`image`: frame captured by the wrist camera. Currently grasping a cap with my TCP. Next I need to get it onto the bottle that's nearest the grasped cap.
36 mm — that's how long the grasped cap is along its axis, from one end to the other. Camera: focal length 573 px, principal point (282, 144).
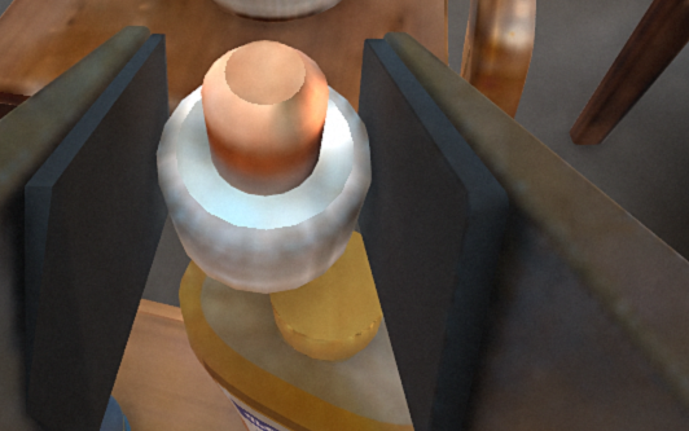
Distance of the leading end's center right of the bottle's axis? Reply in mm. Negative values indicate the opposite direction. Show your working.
Leading end at (265, 202), bottle at (327, 279)
Gap along the axis ≈ 28.7 mm
Pushed straight on, it lands at (277, 268)
Its miss has a component of 49.5 px left
Scale that way ≈ 4.79 px/mm
Offset = 49.5 / 4.79 = 10.3 mm
=> -10.3
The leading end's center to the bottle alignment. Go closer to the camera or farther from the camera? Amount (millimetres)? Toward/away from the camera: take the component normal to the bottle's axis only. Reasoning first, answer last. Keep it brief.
Leading end at (265, 202), bottle at (327, 279)
Gap along the axis ≈ 28.7 mm
Pushed straight on, it lands at (277, 268)
Its miss has a component of 15.1 px farther from the camera
Scale that way ≈ 4.55 px/mm
Offset = 15.1 / 4.55 = 3.3 mm
=> closer, 3.3 mm
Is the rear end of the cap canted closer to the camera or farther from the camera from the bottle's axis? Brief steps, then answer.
If it were straight, the cap would be seen about 29° from end-on
It's seen about 24° from end-on
Its rear end leans 29 - 24 = 5° closer to the camera, so its leading end points farther from the camera
=> closer
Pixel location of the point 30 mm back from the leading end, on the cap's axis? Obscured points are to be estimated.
(265, 101)
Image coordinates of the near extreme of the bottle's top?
(335, 340)
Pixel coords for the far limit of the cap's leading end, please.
(261, 124)
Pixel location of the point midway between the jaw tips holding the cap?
(265, 119)
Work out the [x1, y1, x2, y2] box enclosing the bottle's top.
[267, 224, 388, 340]
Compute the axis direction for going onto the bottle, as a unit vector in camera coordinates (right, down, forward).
[0.06, 0.57, 0.82]
